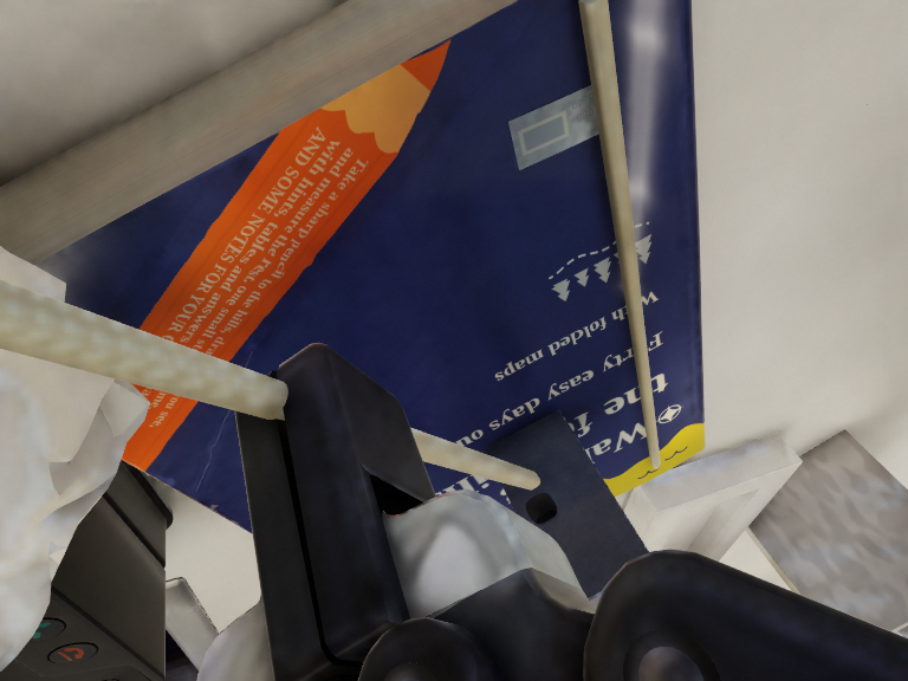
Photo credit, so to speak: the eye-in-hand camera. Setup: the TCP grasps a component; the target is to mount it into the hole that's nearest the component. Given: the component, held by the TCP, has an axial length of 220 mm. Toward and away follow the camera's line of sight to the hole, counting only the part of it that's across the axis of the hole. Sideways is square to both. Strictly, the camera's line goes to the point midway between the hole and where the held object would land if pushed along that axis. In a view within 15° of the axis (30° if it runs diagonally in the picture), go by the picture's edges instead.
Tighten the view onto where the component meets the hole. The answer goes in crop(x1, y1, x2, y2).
crop(460, 430, 590, 560)
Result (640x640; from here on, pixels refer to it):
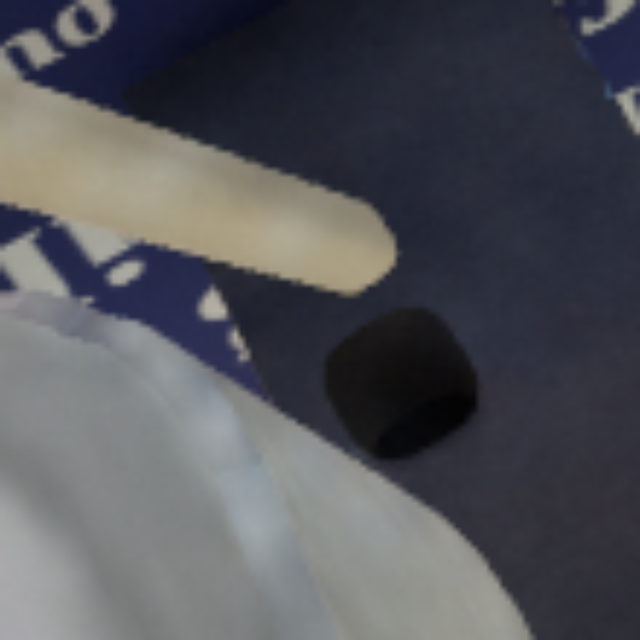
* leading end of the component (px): (353, 247)
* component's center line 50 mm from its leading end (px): (110, 170)
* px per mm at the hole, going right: 14.2
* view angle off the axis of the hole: 23.9 deg
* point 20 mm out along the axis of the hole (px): (337, 267)
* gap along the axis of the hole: 20 mm
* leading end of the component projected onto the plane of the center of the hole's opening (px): (415, 365)

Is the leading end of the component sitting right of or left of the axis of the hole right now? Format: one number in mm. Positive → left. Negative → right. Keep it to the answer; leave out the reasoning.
-1

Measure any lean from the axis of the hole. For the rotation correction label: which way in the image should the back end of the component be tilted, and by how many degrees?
Right, 10.4°

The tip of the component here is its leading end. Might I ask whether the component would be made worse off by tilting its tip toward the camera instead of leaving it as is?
No

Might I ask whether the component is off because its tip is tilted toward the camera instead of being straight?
No
